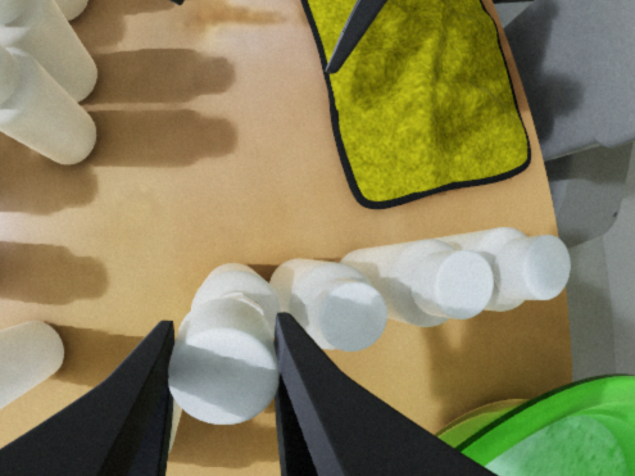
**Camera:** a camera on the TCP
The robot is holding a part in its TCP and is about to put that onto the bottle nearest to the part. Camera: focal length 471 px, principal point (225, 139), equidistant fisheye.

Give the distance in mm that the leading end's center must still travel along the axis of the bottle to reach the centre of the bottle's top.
Hard to tell when looking along the axis: probably 30 to 48 mm. A look from the side would help.
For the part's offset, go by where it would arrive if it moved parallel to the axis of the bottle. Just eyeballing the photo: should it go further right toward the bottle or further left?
It should go further right.
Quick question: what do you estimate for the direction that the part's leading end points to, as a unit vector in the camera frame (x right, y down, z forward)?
[0.01, 0.04, 1.00]
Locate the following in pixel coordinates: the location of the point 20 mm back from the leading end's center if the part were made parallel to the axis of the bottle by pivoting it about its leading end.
(224, 359)
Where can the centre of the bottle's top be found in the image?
(237, 327)
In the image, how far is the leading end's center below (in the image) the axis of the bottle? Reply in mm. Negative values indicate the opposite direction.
-1.8
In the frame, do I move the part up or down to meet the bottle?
down
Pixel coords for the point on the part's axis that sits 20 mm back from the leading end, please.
(223, 375)
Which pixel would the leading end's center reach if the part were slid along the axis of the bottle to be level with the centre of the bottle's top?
(225, 321)
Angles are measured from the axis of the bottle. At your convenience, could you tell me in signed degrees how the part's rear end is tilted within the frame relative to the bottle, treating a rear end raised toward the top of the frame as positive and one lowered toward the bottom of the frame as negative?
-11°
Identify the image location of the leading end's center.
(224, 342)
